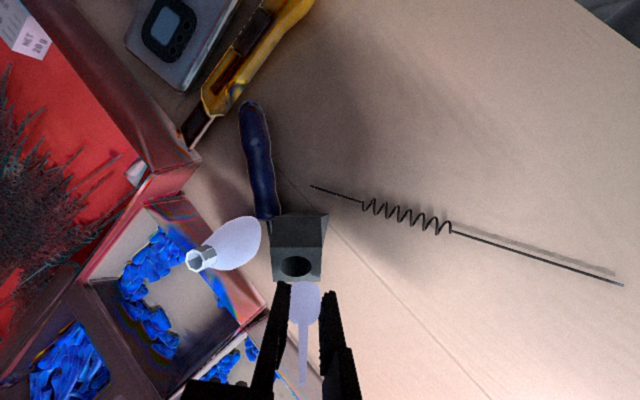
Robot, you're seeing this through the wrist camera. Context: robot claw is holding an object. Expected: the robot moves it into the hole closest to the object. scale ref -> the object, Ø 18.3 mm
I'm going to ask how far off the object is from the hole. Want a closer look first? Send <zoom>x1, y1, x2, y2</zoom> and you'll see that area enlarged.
<zoom>160, 170, 390, 400</zoom>
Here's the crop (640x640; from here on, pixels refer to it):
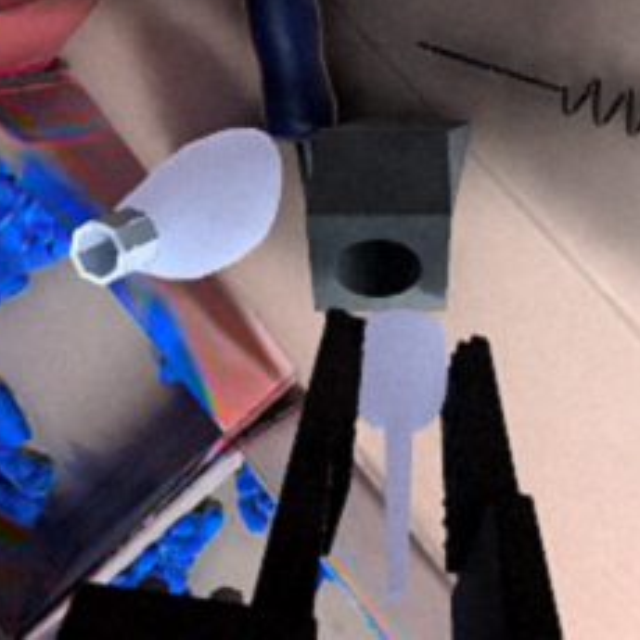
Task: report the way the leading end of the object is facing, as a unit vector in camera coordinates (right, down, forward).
[-0.03, -0.58, 0.82]
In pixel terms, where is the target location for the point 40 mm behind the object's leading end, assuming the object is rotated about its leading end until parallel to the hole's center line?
(397, 562)
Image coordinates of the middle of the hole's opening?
(377, 269)
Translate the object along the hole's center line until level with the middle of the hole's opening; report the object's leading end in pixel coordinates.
(401, 263)
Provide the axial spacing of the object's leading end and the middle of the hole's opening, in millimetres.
18.7 mm
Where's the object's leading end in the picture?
(400, 338)
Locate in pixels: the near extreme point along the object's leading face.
(401, 307)
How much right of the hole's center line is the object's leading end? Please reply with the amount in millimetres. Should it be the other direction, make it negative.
5.0
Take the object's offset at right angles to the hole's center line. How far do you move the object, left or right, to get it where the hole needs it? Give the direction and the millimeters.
5.0 mm left
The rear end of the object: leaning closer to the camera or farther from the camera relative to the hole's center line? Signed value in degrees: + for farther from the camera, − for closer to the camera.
-1
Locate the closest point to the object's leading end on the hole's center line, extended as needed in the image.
(374, 344)
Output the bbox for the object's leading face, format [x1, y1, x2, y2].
[353, 307, 447, 367]
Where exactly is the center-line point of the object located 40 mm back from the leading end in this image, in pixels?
(397, 559)
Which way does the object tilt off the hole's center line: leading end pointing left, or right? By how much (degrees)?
0 degrees
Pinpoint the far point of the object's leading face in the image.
(399, 367)
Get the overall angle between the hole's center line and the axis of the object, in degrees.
1 degree
